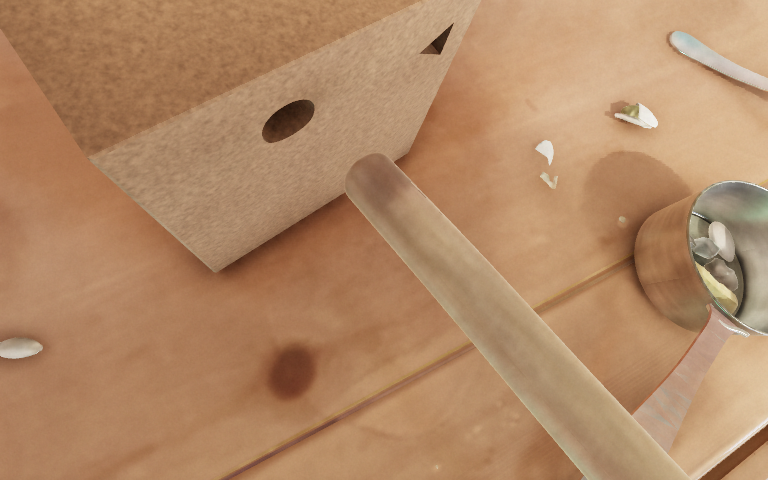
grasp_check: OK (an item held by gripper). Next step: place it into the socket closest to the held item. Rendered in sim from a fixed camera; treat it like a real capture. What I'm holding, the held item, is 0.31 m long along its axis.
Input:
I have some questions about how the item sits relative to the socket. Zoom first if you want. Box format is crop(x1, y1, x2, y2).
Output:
crop(200, 0, 560, 360)
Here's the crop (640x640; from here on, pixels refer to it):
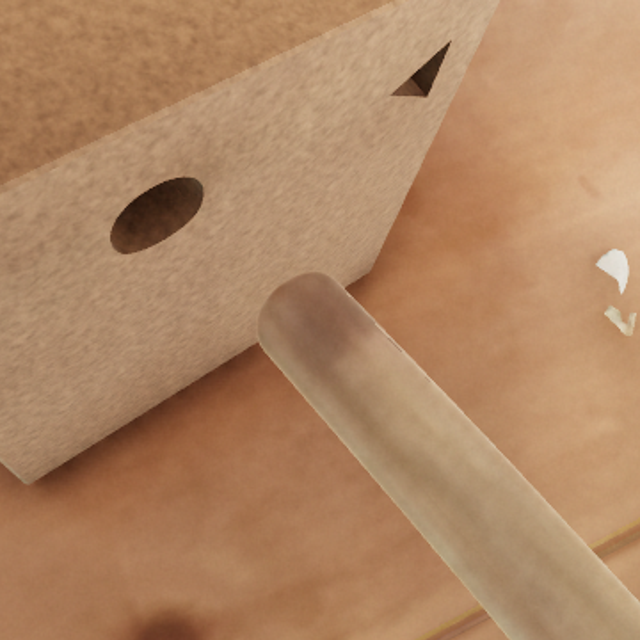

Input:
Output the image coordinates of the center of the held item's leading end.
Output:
(283, 297)

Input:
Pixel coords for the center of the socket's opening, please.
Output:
(158, 217)

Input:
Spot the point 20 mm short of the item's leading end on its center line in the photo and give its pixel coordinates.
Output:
(396, 422)

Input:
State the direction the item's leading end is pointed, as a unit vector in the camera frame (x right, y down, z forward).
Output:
[-0.62, -0.72, 0.30]

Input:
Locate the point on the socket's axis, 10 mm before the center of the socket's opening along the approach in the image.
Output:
(204, 277)

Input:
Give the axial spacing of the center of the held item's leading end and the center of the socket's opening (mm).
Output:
20

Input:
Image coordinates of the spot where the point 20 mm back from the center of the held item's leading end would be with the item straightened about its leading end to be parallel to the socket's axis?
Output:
(389, 434)

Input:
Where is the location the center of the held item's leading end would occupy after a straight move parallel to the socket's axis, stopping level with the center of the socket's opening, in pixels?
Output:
(186, 171)

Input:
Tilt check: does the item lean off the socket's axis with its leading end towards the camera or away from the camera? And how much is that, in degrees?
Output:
10 deg away

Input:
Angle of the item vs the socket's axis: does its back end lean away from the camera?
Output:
No

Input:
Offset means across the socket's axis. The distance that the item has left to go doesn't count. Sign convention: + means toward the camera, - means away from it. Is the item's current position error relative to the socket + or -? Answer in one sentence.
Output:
The error is +.

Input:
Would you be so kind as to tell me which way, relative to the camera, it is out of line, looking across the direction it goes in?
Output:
Toward the camera

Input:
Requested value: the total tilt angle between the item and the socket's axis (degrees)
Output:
11
